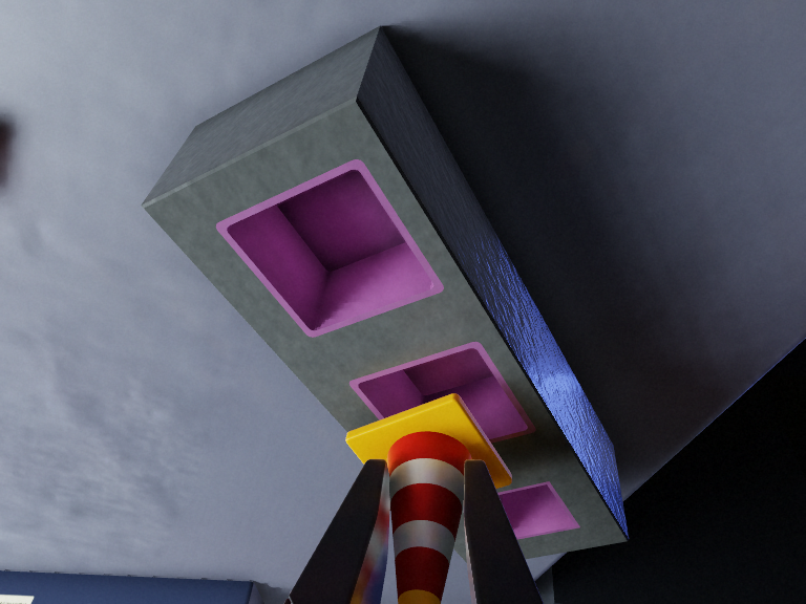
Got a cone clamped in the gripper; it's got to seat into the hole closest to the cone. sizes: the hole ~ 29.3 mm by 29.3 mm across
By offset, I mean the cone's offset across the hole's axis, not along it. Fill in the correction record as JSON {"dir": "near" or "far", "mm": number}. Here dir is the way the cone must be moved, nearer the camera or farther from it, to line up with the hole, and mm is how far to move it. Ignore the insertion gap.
{"dir": "near", "mm": 7}
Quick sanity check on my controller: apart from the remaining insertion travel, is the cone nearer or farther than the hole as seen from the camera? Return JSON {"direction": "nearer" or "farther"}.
{"direction": "farther"}
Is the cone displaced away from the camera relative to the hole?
Yes
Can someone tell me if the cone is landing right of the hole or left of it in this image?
It's landing left of it.
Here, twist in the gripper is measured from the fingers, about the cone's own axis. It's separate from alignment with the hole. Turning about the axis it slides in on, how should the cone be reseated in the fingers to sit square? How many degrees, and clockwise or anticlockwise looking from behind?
25.2 degrees clockwise
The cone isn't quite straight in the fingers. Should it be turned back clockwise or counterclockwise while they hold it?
It should be turned back clockwise, 25.2 degrees.
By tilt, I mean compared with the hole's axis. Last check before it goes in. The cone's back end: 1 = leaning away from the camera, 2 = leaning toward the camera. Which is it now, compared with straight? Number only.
2
